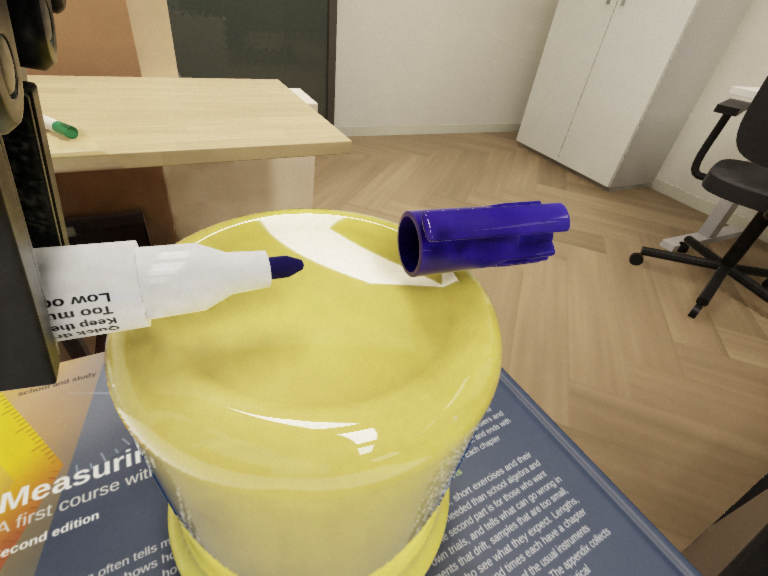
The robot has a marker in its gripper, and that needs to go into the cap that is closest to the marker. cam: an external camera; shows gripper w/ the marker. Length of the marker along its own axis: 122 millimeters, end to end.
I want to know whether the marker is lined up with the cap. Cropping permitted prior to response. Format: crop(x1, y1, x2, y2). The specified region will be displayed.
crop(130, 110, 460, 440)
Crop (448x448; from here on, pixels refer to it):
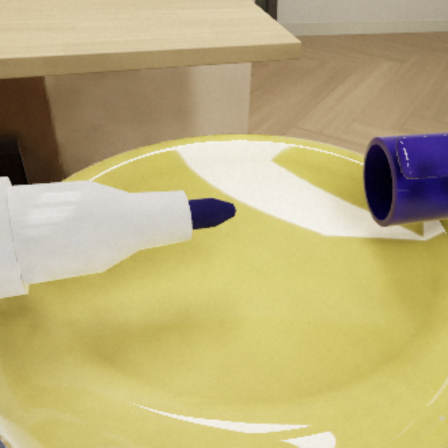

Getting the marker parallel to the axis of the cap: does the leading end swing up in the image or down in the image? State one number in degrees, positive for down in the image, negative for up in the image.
0.8

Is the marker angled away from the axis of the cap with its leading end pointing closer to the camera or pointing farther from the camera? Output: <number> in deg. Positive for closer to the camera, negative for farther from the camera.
-9.5

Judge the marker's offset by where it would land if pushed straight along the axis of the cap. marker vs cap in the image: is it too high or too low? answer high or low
low

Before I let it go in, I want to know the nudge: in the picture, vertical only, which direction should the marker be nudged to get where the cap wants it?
Up

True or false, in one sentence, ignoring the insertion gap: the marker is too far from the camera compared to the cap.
False, it is not too far from the camera.

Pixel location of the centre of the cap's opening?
(377, 182)

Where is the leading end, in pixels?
(236, 209)

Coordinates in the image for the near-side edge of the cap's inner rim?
(392, 180)

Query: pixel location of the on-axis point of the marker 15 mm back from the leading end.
(130, 222)

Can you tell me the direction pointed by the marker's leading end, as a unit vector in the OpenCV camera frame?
[0.88, -0.14, 0.45]

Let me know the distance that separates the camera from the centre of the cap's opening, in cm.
9.4 cm

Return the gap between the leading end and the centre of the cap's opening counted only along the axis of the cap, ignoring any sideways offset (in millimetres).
25.3

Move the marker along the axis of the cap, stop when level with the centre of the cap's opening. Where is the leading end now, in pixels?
(391, 193)

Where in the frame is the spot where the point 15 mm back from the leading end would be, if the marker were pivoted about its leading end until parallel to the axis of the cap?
(130, 220)
